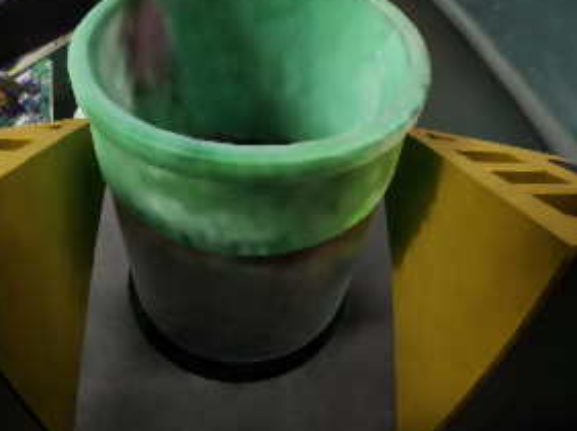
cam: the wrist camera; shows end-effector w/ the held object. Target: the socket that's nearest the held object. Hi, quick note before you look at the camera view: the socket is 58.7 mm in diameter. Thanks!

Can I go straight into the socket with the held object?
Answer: No. Shift the held object 3.6 mm towards the camera. Then push it straight in.
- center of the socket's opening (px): (238, 276)
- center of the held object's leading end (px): (241, 262)
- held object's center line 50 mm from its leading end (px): (247, 125)
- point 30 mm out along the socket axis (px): (242, 210)
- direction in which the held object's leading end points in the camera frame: [0.01, 0.69, 0.72]
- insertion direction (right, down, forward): [0.00, 0.69, 0.72]
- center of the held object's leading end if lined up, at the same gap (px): (238, 274)
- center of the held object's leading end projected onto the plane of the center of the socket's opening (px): (240, 264)
